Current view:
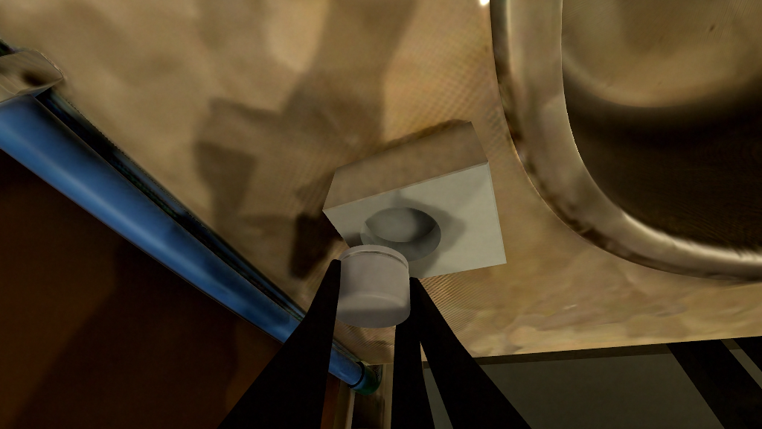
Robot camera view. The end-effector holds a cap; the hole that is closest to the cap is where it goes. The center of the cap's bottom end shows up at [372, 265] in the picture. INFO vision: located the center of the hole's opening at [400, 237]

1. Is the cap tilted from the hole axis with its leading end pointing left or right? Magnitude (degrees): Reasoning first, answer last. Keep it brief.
Leading end at [372, 265]
20 mm back along its center line: [369, 310]
If it were straight, that would be at [368, 308]
The difference has a component of 1.6 px right
At about 2.64 px/mm, that's 1.6 / 2.64 = 0.6 mm
Its rear end leans asin(0.6 / 20) = 2° that way, so its leading end points left
Answer: Left, 2°
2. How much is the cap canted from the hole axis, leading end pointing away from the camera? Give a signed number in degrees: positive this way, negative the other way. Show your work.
Leading end at [372, 265]
20 mm back along its center line: [369, 310]
If it were straight, that would be at [368, 308]
The difference has a component of 2.1 px away from the camera
At about 1.31 px/mm, that's 2.1 / 1.31 = 1.6 mm
Its rear end leans asin(1.6 / 20) = 5° that way, so its leading end points towards the camera
Answer: -5
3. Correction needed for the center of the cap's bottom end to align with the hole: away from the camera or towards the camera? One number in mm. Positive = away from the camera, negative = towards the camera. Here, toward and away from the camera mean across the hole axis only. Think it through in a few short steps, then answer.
Leading end at [372, 265], hole at [400, 237]
Gap along the axis ≈ 10.6 mm
Pushed straight in, it lands at [374, 246]
Its miss has a component of 11.2 px away from the camera
Scale that way ≈ 1.48 px/mm
Offset = 11.2 / 1.48 = 7.6 mm
Answer: -7.6
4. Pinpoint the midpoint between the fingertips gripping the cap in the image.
[372, 277]
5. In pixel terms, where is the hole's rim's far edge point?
[397, 261]
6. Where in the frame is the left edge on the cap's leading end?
[337, 263]
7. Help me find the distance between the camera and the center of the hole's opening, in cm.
11.9 cm
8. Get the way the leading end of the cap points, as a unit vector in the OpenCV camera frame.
[0.04, -0.73, 0.68]
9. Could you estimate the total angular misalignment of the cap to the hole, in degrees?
5°
